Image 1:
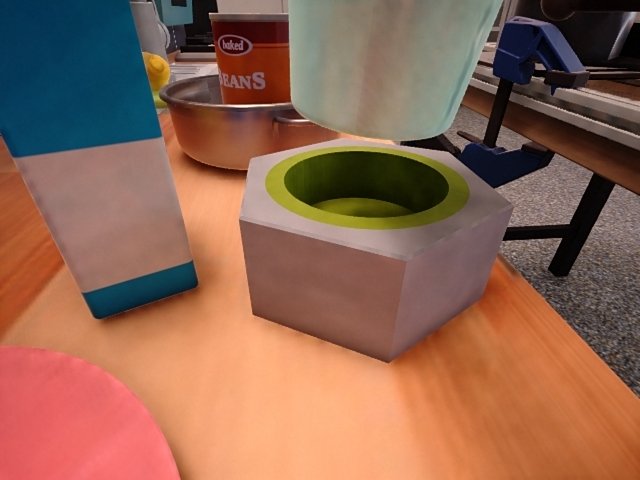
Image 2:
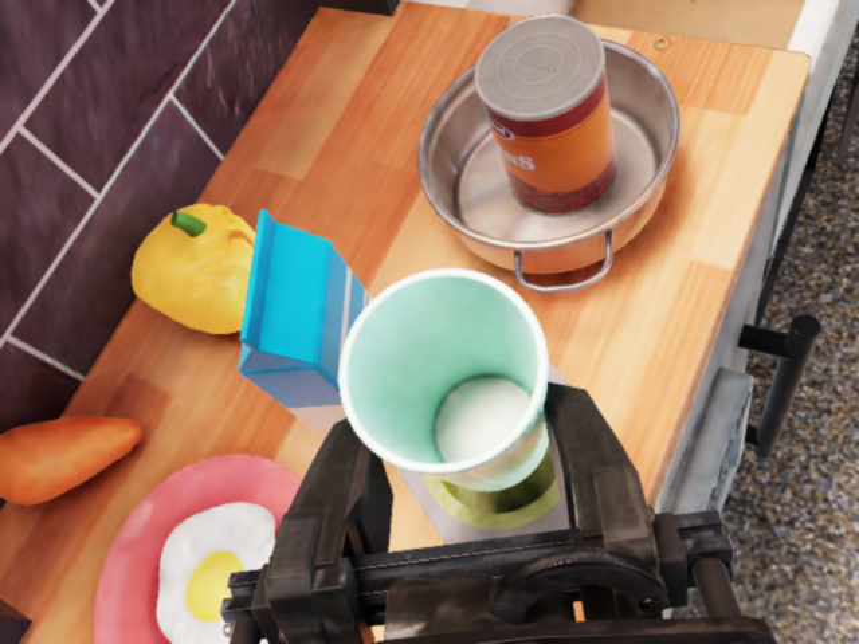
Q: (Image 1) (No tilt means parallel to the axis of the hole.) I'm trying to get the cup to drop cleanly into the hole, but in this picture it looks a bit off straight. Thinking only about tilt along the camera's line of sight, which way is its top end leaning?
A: Toward the camera
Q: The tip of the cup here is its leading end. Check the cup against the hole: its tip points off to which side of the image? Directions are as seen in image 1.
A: Left
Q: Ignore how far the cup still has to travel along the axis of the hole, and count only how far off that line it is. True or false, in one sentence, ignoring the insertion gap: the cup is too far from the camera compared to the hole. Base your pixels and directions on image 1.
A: True, it is too far from the camera.
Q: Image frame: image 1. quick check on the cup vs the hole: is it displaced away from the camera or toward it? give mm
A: away from the camera, 0.8 mm
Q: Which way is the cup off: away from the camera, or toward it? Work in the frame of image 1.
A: away
